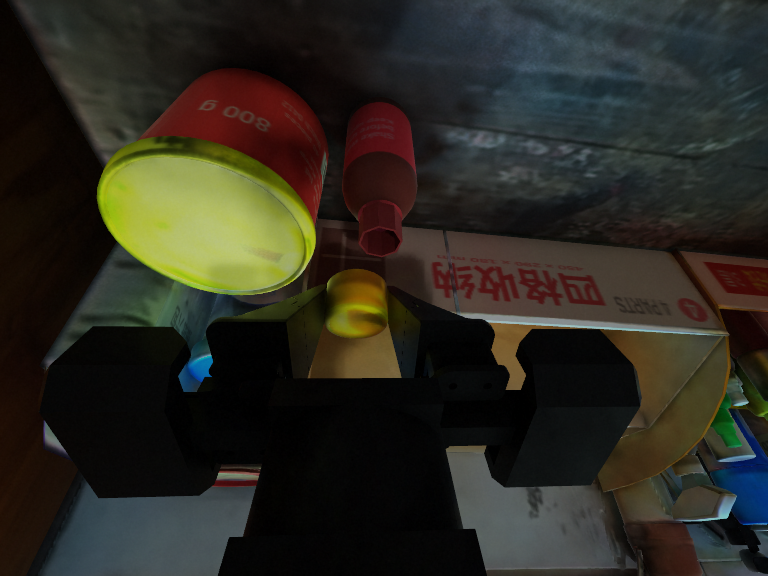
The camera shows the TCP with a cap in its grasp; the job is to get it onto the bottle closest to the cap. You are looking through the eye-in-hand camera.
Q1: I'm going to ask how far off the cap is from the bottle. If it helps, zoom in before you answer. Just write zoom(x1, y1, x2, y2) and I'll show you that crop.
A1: zoom(260, 170, 440, 350)
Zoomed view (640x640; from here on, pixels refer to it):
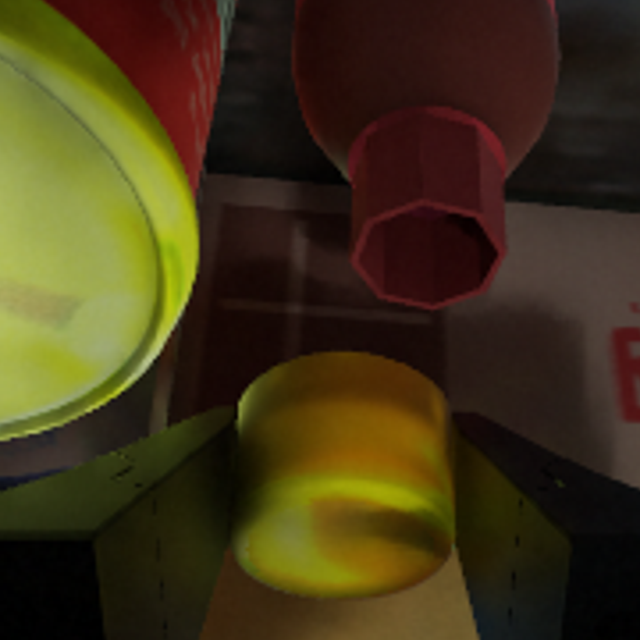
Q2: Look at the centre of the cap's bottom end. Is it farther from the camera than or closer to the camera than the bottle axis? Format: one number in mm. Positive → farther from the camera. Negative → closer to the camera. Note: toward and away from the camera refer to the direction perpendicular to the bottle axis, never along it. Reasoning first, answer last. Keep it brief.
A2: Leading end at x=345, y=410, bottle at x=428, y=257
Gap along the axis ≈ 37.8 mm
Pushed straight on, it lands at x=352, y=243
Its miss has a component of 12.1 px closer to the camera
Scale that way ≈ 3.91 px/mm
Offset = 12.1 / 3.91 = 3.1 mm
Answer: -3.1
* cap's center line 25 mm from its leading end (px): x=341, y=543
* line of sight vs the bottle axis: 46 degrees
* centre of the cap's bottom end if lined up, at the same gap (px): x=429, y=423
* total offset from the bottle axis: 14.1 mm
